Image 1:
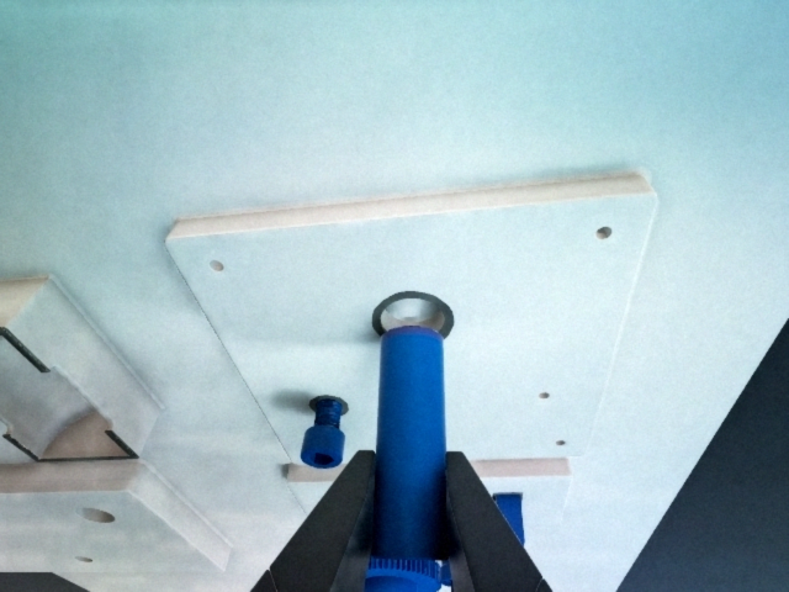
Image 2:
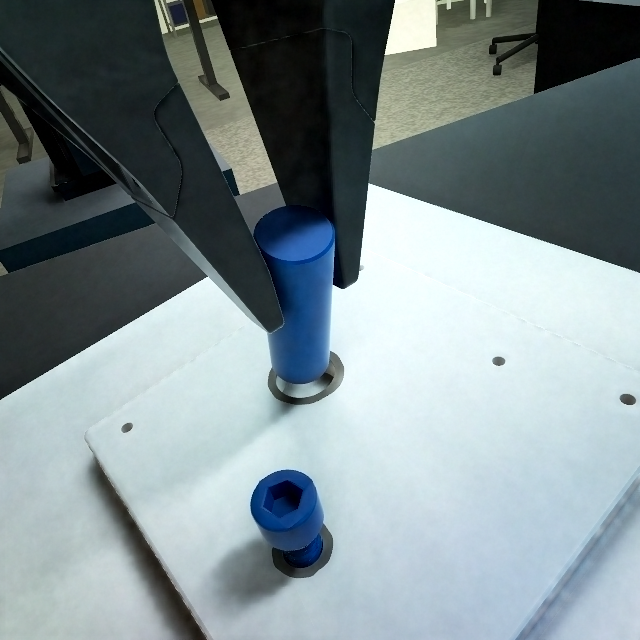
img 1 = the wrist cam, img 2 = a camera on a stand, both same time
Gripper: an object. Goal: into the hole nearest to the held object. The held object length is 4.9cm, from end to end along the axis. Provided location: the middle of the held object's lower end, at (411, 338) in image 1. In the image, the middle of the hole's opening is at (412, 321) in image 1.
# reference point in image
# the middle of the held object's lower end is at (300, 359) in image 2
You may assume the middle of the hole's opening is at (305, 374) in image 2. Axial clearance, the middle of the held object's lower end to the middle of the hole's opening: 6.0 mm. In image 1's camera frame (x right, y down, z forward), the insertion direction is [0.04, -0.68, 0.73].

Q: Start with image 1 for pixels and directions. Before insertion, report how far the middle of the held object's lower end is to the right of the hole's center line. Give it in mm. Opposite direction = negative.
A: -0.1
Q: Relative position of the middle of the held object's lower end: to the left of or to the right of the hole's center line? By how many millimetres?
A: Left, 0.1 mm
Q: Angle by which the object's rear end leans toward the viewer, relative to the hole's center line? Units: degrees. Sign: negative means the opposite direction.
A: -18
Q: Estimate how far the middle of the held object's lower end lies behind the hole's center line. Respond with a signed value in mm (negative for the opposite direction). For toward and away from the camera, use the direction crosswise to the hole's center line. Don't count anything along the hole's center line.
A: -0.2
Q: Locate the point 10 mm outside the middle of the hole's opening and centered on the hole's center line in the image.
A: (412, 350)
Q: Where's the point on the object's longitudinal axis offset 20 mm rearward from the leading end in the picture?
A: (411, 416)
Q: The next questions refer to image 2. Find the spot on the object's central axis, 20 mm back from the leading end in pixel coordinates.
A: (298, 317)
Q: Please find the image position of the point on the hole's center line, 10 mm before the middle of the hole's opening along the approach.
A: (297, 349)
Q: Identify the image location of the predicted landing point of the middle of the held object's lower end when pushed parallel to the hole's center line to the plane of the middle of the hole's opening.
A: (304, 373)
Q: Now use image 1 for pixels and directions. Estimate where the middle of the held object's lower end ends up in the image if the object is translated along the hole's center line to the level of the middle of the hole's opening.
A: (412, 321)
